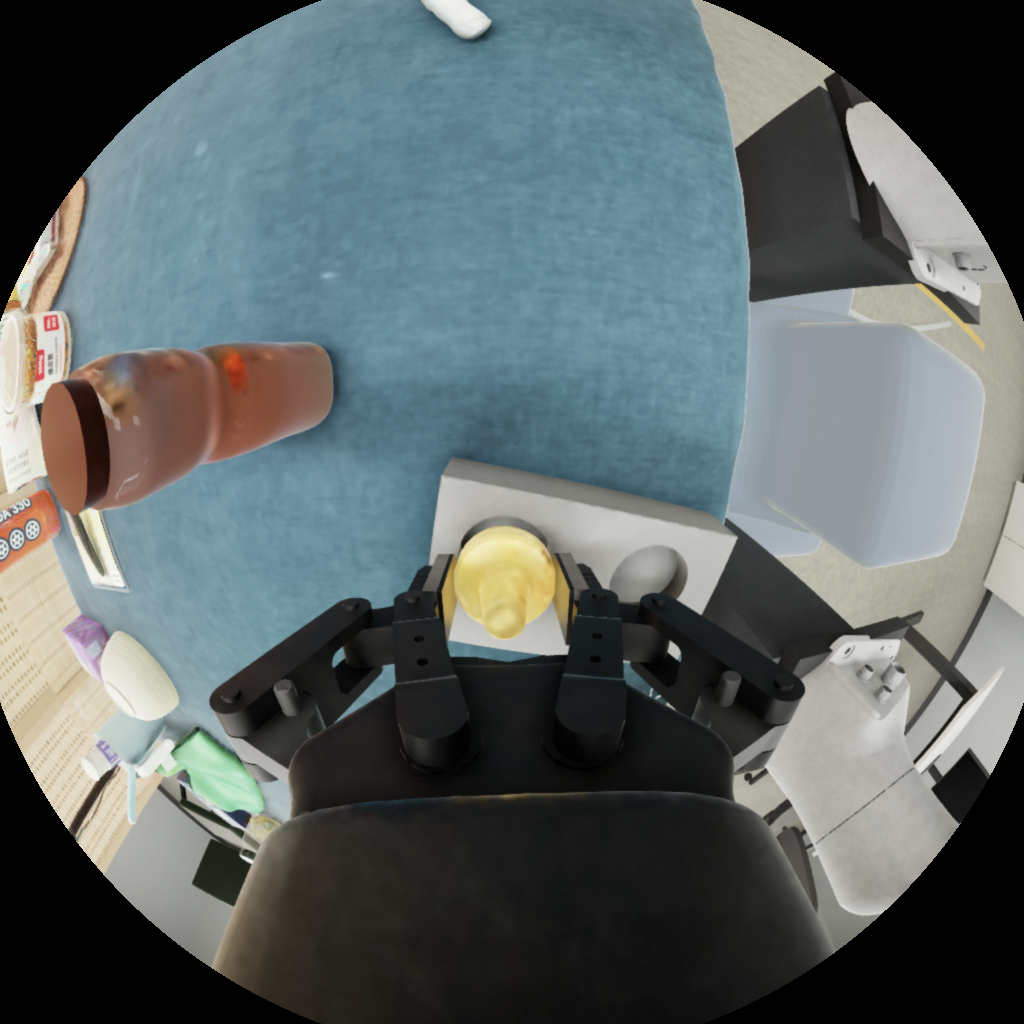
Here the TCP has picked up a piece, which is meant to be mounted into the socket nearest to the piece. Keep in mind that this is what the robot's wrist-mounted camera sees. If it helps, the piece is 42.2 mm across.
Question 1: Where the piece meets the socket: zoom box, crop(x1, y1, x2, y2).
crop(390, 460, 600, 670)
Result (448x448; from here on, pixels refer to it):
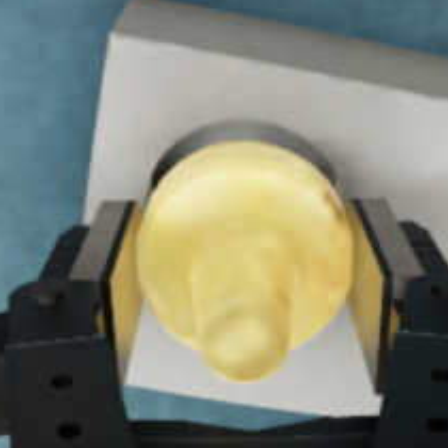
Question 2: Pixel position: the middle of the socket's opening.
(242, 212)
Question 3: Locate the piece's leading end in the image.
(244, 239)
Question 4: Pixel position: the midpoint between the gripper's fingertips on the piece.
(244, 256)
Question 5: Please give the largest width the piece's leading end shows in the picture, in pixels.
204
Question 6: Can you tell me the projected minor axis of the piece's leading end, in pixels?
191
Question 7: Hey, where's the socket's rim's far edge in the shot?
(241, 295)
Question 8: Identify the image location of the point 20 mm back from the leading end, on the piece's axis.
(244, 276)
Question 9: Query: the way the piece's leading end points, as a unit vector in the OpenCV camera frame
[-0.02, -0.18, 0.98]
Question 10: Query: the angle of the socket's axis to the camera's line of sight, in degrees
29
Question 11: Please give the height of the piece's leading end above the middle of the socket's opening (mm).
11.3
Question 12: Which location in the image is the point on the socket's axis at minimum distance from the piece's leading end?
(242, 239)
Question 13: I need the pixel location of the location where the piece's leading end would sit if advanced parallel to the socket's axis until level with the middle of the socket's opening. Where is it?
(244, 213)
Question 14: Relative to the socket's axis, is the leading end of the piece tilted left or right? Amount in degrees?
0°
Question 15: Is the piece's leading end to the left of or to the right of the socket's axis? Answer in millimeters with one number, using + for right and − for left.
+0.4
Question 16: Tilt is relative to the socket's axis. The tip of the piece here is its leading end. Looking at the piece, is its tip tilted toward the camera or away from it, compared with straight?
away
